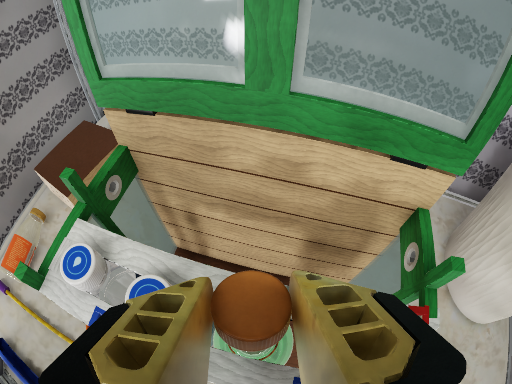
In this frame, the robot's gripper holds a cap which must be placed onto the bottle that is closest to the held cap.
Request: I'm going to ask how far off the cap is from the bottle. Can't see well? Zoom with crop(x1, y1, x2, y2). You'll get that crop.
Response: crop(190, 254, 320, 384)
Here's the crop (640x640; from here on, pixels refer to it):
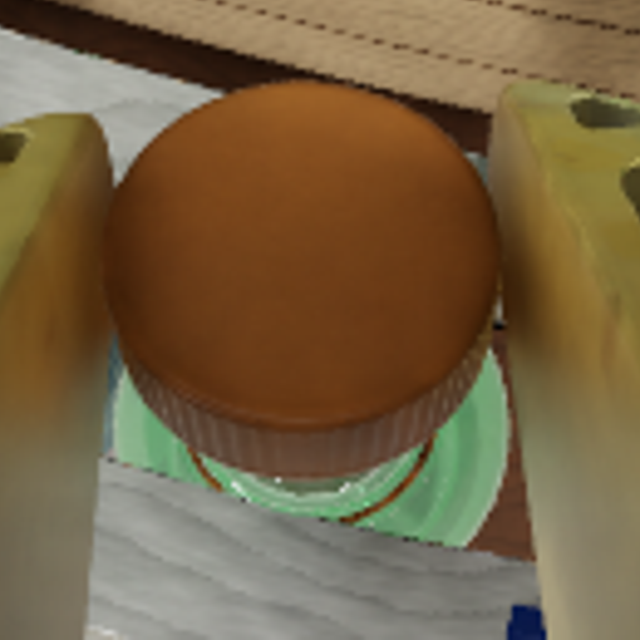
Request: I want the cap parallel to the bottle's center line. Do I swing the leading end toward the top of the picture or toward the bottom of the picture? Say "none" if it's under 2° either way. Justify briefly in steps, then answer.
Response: Leading end at (303, 307)
10 mm back along its center line: (301, 253)
If it were straight, that would be at (303, 286)
The difference has a component of 34.0 px toward the top of the picture
At about 13.02 px/mm, that's 34.0 / 13.02 = 2.6 mm
Its upper end leans asin(2.6 / 10) = 15° that way, so its leading end points toward the bottom of the picture
=> Up
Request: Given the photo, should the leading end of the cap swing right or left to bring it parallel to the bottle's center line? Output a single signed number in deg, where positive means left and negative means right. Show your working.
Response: Leading end at (303, 307)
10 mm back along its center line: (301, 253)
If it were straight, that would be at (303, 286)
The difference has a component of 2.6 px left
At about 13.72 px/mm, that's 2.6 / 13.72 = 0.2 mm
Its upper end leans asin(0.2 / 10) = 1° that way, so its leading end points right
=> 1
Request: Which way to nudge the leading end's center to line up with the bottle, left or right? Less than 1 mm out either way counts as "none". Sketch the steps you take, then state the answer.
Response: Leading end at (303, 307), bottle at (308, 397)
Gap along the axis ≈ 35.6 mm
Pushed straight on, it lands at (303, 355)
Its miss has a component of 5.0 px left
Scale that way ≈ 9.46 px/mm
Offset = 5.0 / 9.46 = 0.5 mm
=> none
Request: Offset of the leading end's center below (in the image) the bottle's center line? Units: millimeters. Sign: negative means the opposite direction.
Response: -4.7
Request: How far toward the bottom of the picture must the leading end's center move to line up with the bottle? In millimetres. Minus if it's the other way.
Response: 4.7
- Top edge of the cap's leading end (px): (305, 151)
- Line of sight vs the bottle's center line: 5°
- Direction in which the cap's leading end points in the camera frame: [0.00, 0.79, 0.62]
